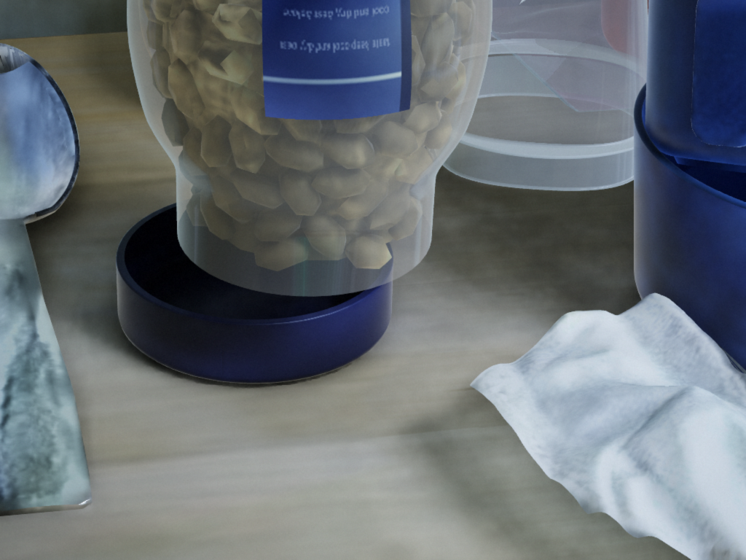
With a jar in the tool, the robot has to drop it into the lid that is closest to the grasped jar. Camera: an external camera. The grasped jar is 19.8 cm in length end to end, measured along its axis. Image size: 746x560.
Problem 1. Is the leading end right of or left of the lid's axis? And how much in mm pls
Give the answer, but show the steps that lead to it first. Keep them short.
Leading end at [304, 233], lid at [255, 253]
Gap along the axis ≈ 2.3 mm
Pushed straight in, it lands at [304, 242]
Its miss has a component of 49.5 px right
Scale that way ≈ 4.18 px/mm
Offset = 49.5 / 4.18 = 11.8 mm
Final answer: right, 11.8 mm
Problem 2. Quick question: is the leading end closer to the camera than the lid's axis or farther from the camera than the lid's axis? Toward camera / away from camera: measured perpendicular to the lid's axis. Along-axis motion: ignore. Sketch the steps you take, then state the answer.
Leading end at [304, 233], lid at [255, 253]
Gap along the axis ≈ 2.3 mm
Pushed straight in, it lands at [304, 242]
Its miss has a component of 11.7 px farther from the camera
Scale that way ≈ 2.01 px/mm
Offset = 11.7 / 2.01 = 5.8 mm
Final answer: farther
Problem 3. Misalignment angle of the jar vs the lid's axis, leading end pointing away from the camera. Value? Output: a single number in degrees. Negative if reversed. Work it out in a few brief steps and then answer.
Leading end at [304, 233]
50 mm back along its center line: [306, 42]
If it were straight, that would be at [306, 41]
The difference has a component of 0.2 px closer to the camera
At about 1.77 px/mm, that's 0.2 / 1.77 = 0.1 mm
Its rear end leans asin(0.1 / 50) = 0° that way
Final answer: 0
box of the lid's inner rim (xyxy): [125, 194, 384, 319]
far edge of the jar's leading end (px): [303, 175]
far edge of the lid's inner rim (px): [256, 193]
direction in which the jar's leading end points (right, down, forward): [-0.02, 0.87, 0.49]
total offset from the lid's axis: 13.2 mm
